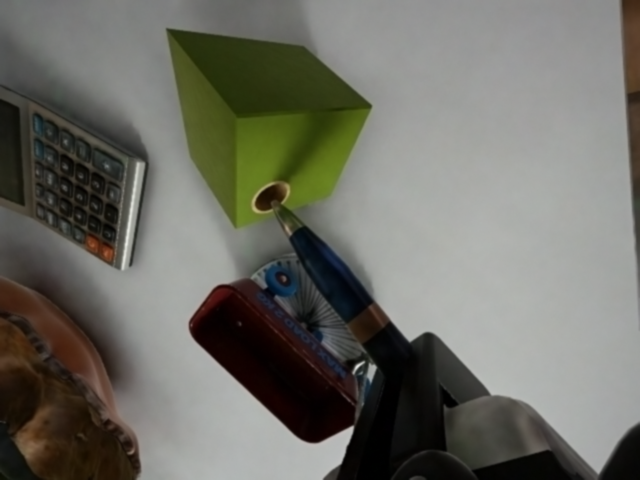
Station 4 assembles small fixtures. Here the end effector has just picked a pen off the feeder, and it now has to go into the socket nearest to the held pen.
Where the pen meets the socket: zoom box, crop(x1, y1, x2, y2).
crop(220, 150, 390, 320)
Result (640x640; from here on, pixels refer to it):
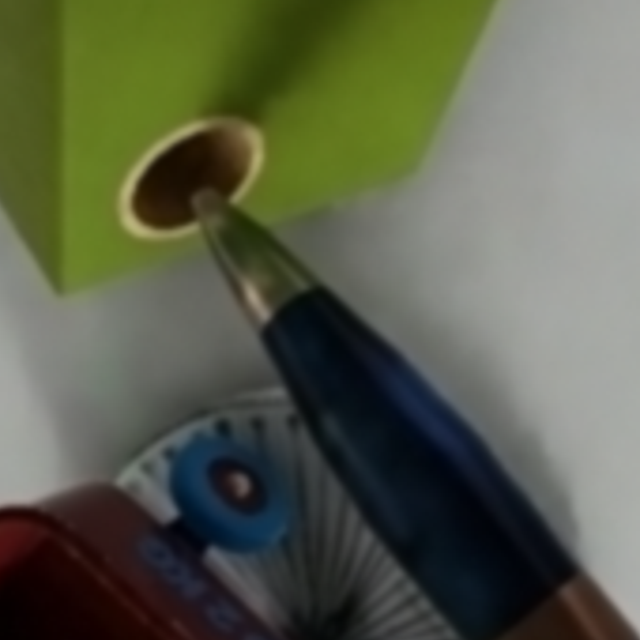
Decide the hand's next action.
Move the pen 1.6 mm to the far side. Then slide it straight in.
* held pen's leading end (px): x=202, y=197
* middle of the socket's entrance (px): x=194, y=181
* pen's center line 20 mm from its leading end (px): x=331, y=361
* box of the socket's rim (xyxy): [131, 128, 252, 229]
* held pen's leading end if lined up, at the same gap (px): x=210, y=203
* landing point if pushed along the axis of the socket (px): x=185, y=174
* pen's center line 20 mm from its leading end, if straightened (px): x=326, y=365
